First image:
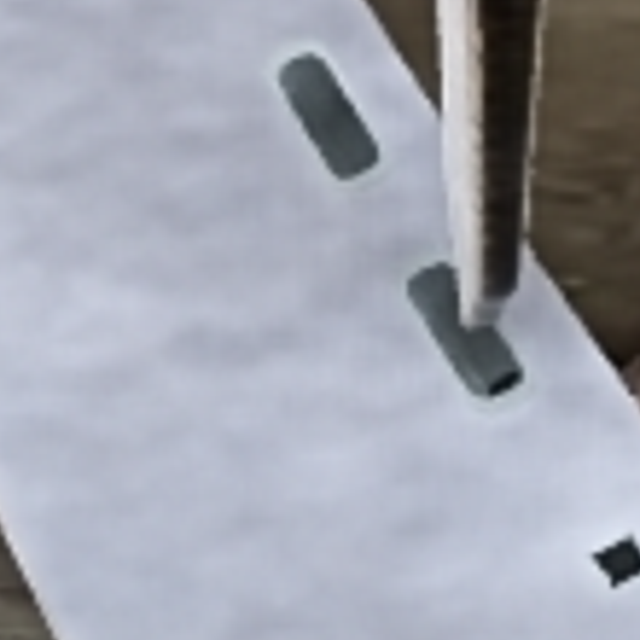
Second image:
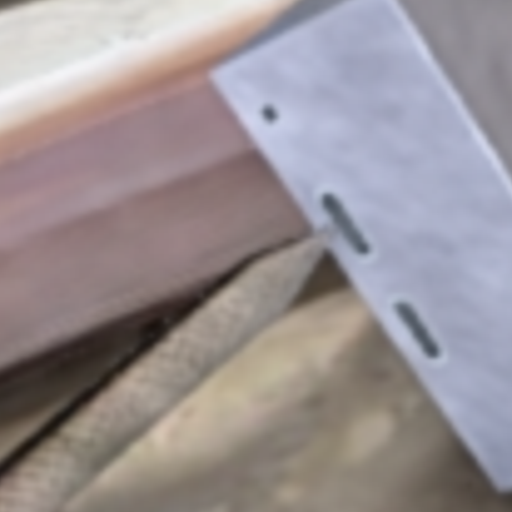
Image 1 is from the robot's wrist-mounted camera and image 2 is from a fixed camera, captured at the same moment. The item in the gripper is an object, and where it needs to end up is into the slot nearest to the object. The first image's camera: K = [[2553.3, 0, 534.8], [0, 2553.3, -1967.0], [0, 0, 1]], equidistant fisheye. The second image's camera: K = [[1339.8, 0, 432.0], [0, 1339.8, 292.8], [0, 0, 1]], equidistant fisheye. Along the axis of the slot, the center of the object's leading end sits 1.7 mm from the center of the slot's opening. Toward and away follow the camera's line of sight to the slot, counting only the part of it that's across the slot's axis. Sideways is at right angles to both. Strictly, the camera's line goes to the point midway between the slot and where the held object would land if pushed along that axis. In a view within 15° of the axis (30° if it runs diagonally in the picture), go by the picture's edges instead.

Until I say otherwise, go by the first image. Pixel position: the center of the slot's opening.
x=463, y=330
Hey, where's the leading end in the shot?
x=481, y=320
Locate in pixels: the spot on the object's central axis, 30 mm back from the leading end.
x=490, y=100
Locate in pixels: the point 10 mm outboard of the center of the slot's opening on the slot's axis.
x=426, y=280
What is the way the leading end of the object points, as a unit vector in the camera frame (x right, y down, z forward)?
[-0.03, 0.98, 0.19]
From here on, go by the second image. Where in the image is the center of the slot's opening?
x=345, y=224
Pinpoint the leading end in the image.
x=331, y=229
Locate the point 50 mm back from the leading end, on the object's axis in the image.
x=85, y=436
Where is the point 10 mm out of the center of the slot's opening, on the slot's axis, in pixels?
x=309, y=262
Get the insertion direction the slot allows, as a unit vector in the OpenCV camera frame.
[0.50, -0.60, 0.63]
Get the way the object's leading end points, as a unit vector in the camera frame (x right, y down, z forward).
[0.68, -0.61, 0.42]
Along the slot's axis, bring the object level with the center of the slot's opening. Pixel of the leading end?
x=337, y=223
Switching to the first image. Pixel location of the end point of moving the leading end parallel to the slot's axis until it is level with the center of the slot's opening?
x=487, y=328
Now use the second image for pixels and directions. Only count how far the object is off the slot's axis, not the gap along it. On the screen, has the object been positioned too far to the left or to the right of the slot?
It has been positioned too far to the left.
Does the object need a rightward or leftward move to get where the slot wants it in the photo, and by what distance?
Rightward, 1.1 mm
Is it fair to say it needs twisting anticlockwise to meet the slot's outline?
Yes
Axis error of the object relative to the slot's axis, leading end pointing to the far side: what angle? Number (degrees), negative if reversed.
-14.4
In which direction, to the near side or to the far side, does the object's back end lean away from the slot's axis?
far side
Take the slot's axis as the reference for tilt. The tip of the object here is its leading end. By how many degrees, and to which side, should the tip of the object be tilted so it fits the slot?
5.7° to the left
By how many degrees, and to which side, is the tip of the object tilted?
5.7° to the right
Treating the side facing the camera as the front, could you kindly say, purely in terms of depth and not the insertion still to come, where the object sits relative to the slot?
Behind it
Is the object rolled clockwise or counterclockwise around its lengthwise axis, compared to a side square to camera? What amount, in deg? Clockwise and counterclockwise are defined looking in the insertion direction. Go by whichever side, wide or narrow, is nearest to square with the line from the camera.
clockwise, 29.9 deg
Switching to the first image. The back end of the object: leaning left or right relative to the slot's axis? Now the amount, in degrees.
right, 15.4 deg
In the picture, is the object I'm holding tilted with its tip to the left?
Yes
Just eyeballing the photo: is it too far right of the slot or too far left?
It's too far right.
